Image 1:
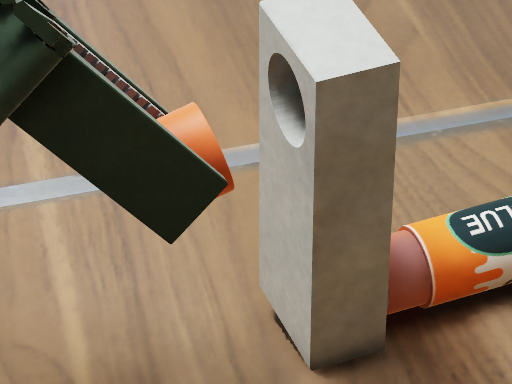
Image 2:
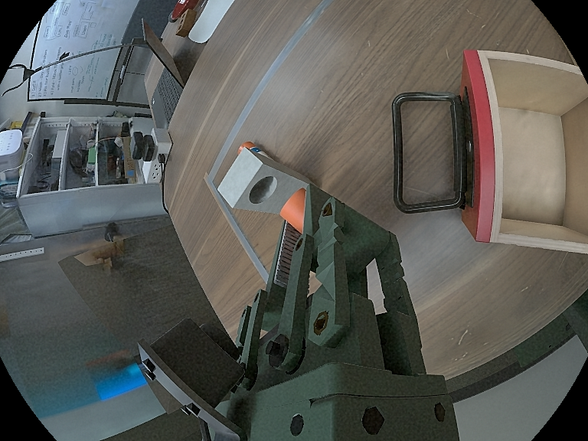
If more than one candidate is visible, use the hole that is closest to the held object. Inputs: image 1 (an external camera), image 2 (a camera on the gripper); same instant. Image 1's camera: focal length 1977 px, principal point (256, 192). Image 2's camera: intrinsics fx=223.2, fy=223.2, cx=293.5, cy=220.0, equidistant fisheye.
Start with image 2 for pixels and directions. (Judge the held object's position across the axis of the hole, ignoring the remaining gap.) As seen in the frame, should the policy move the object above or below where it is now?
Below
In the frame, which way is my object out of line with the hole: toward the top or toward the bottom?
top
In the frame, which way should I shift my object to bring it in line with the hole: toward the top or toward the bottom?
bottom
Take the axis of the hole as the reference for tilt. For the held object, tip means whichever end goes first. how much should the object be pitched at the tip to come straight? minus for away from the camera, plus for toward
-14°
